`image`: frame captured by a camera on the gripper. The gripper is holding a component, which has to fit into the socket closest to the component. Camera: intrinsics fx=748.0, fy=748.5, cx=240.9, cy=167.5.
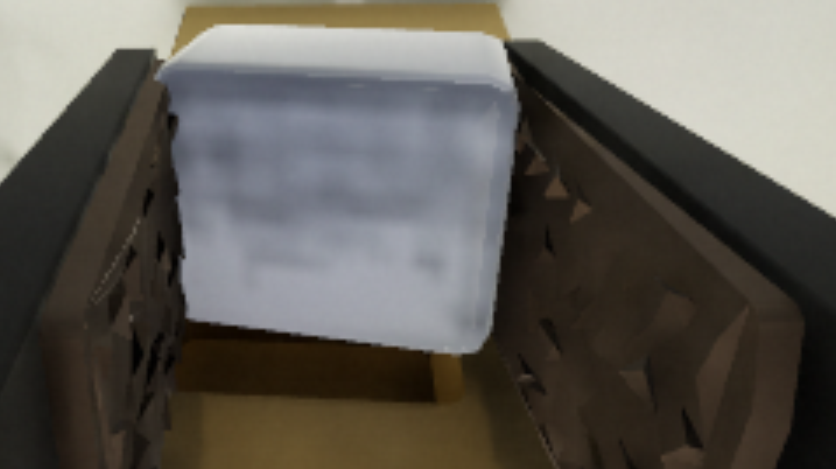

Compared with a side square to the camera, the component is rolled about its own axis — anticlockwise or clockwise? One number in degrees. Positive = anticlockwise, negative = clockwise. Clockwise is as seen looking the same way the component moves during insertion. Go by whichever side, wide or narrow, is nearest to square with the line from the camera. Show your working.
Across its leading end, its midline runs from (194,279) to (479,312)
Square to the camera, that would run from (190,288) to (477,302)
So it's rolled about 7° clockwise
Answer: -7
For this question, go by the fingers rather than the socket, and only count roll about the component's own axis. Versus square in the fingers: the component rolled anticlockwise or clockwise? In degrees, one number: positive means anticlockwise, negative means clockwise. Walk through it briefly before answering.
Across its leading end, its midline runs from (194,279) to (479,312)
Square in the fingers, that would run from (188,297) to (474,293)
So it's rolled about 13° clockwise
Answer: -13
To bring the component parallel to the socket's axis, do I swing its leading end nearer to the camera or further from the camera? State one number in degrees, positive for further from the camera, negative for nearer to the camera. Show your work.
If it were straight, the component would be seen about 41° from end-on
It's seen about 57° from end-on
Its back end leans 57 - 41 = 16° further from the camera, so its leading end points nearer to the camera
Answer: 16
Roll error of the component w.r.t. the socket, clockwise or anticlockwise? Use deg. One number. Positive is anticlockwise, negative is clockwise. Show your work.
Across its leading end, its midline runs from (194,279) to (479,312)
Matched to the socket, that would run from (190,290) to (477,300)
So it's rolled about 9° clockwise
Answer: -9
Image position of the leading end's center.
(330,295)
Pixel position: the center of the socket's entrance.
(299,321)
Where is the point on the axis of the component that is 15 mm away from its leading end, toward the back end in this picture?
(334,168)
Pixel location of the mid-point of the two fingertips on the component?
(325,166)
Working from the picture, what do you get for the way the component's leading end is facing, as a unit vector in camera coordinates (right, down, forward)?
[0.03, 0.92, 0.40]
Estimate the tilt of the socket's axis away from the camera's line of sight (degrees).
39
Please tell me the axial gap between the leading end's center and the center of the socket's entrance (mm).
4.6
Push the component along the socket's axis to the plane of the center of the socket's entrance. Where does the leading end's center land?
(329,322)
